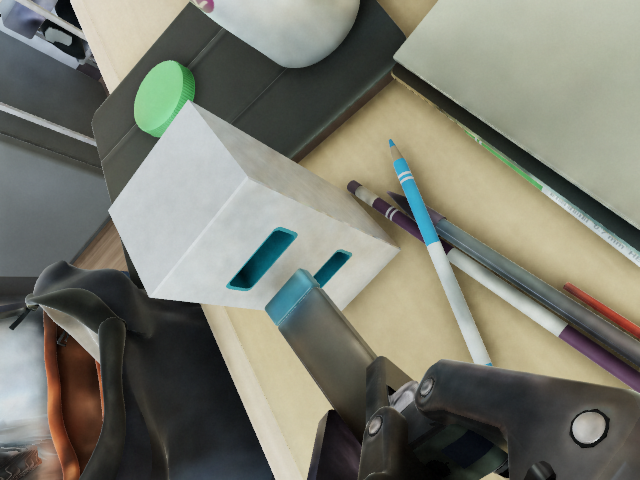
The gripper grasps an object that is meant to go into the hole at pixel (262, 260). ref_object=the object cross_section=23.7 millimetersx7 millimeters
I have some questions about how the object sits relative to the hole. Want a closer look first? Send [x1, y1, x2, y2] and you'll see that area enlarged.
[180, 170, 440, 430]
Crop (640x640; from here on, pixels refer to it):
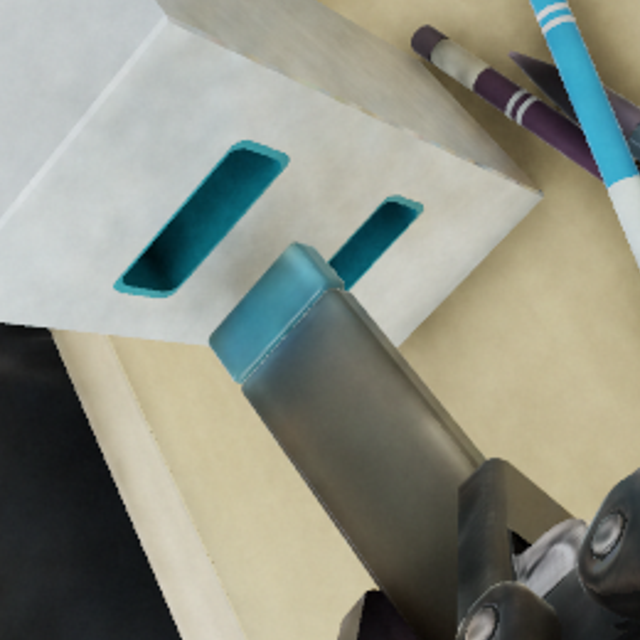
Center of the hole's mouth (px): (202, 223)
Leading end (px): (257, 291)
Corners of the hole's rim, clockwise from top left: (236, 145), (286, 163), (171, 293), (116, 284)
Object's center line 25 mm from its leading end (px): (343, 405)
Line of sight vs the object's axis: 62°
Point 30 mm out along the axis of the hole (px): (302, 368)
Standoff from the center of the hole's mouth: 6 mm
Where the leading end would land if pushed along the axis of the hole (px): (239, 265)
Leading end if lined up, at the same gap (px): (221, 250)

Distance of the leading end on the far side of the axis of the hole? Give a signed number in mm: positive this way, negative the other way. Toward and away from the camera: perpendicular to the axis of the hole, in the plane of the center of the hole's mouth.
17

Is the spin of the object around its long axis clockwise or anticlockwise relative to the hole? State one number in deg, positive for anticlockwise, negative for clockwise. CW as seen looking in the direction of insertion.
-1

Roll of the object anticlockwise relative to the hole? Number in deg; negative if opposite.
-1

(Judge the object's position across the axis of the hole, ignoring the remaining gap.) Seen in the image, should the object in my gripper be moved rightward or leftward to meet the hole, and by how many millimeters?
Leftward, 1 mm

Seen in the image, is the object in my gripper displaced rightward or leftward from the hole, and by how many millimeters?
Rightward, 1 mm

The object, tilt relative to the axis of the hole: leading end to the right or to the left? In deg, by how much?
2° left

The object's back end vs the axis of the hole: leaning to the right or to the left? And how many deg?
2° right

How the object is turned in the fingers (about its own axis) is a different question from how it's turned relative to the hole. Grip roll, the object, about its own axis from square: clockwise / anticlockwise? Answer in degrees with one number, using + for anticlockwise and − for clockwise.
-2
